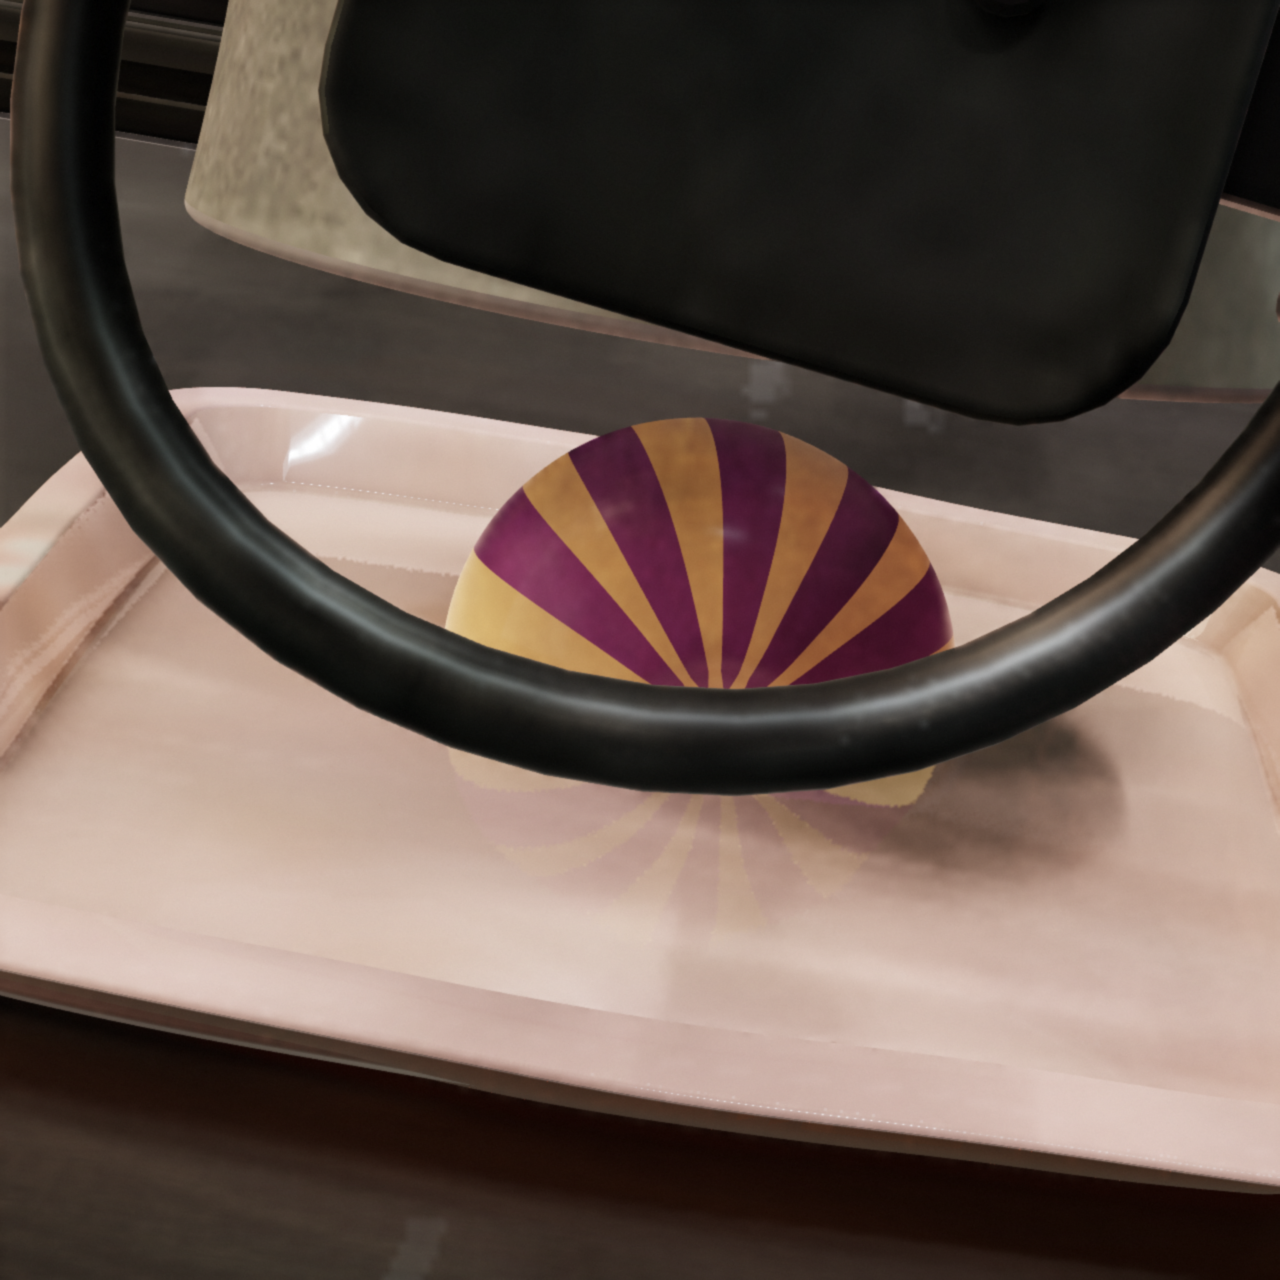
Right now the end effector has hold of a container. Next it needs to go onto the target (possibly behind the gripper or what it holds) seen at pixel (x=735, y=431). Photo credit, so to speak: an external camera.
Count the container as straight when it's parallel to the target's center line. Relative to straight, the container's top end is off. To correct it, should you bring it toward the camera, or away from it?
toward
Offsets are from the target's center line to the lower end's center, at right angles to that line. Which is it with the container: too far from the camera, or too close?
Too close to the camera, 6.0 mm.
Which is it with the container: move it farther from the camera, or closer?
Move it farther from the camera, 6.0 mm.
